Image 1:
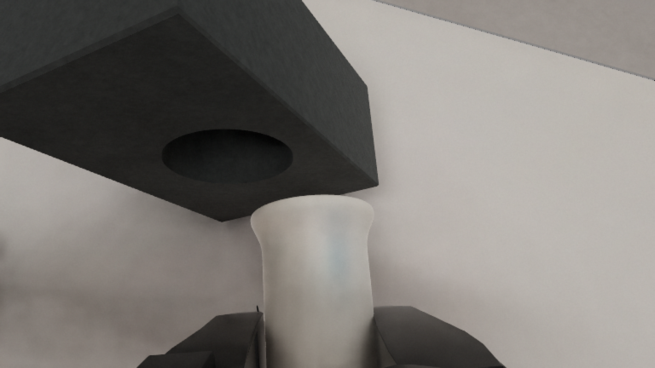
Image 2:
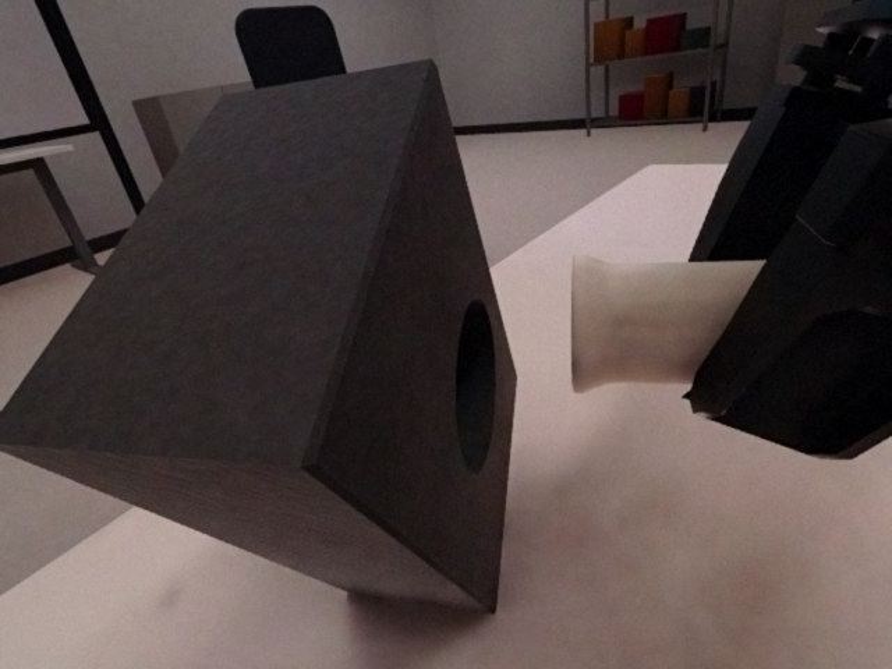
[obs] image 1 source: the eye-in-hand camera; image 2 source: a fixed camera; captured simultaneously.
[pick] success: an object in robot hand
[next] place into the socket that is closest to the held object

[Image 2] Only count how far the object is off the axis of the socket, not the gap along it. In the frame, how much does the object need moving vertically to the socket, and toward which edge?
12 mm, toward the bottom edge
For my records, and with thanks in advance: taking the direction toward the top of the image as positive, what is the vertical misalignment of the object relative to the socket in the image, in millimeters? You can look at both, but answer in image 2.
+12 mm
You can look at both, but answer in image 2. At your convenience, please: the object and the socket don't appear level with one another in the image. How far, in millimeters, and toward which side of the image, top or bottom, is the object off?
Toward the top, 12 mm
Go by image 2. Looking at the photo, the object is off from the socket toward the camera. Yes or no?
No
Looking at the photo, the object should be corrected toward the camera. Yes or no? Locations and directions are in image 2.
Yes
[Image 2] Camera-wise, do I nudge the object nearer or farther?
nearer
